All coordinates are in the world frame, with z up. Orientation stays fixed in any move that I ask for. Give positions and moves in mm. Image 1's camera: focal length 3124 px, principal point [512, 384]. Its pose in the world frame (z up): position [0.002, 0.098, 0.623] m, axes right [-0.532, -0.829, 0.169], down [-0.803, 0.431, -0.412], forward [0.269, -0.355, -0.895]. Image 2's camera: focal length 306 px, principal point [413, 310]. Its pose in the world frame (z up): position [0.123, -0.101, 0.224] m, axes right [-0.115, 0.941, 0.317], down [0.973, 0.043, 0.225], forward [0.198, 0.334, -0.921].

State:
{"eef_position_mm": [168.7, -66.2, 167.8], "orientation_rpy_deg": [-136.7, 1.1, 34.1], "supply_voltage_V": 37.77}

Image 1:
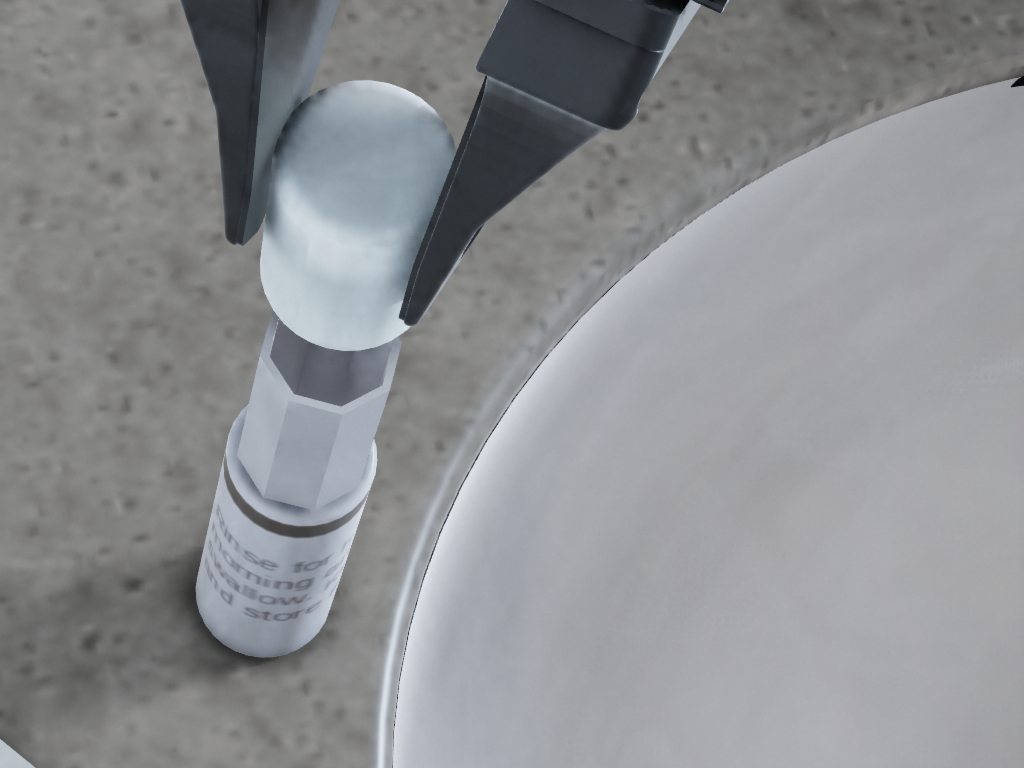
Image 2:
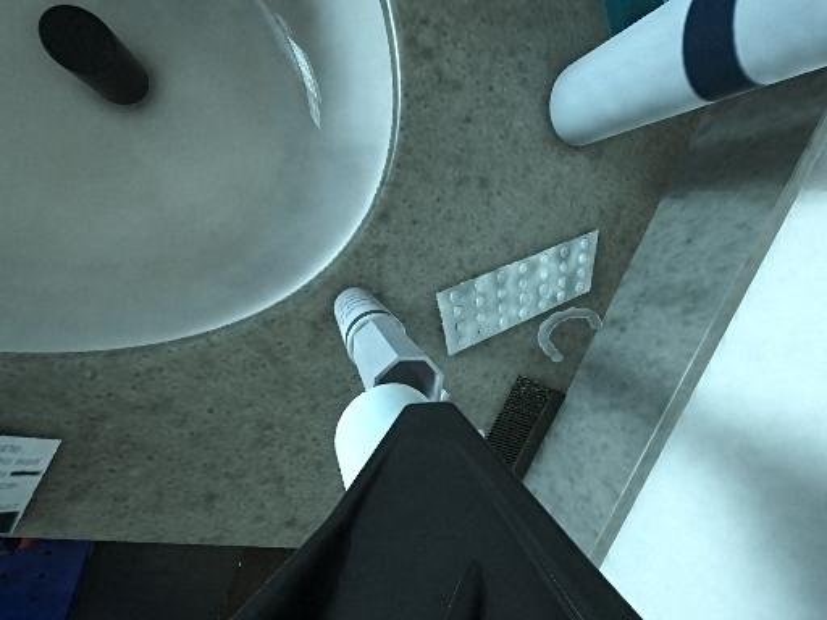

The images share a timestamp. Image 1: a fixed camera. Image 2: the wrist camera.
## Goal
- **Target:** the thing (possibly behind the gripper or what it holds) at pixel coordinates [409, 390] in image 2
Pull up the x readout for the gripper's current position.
168.7

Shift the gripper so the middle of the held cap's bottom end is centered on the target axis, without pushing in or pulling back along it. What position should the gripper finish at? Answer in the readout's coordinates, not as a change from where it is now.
[159.3, -58.1, 167.8]

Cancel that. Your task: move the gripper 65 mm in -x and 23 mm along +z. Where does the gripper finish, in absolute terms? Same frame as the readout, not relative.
[103.7, -66.2, 190.8]
